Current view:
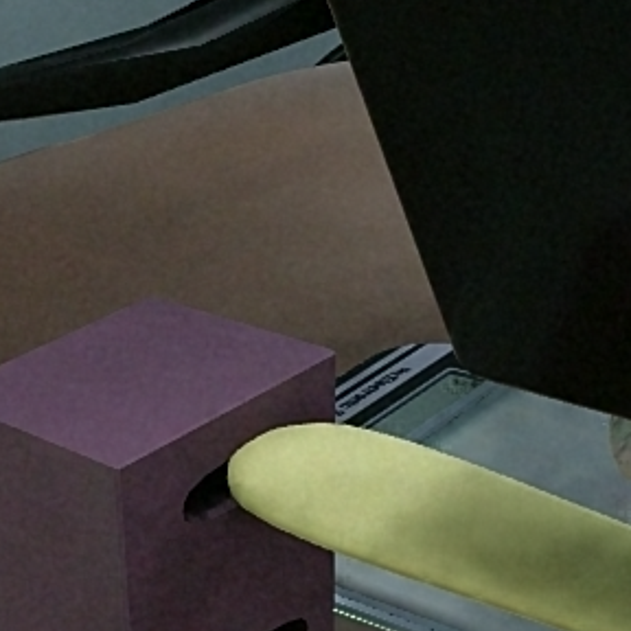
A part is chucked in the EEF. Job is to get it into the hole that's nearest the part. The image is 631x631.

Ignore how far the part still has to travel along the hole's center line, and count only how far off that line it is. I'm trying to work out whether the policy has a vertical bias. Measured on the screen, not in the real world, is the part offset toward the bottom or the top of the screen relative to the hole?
Top
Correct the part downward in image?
Yes
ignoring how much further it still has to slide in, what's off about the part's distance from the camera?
it's too close
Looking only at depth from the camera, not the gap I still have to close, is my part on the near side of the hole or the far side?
It's on the near side.
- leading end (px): (248, 448)
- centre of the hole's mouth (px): (246, 474)
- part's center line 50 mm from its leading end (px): (617, 587)
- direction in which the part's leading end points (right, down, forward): [-0.64, -0.30, 0.71]
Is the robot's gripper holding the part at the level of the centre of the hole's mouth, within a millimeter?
yes
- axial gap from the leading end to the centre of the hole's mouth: 0.1 mm
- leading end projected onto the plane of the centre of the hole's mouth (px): (247, 448)
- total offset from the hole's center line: 3.7 mm
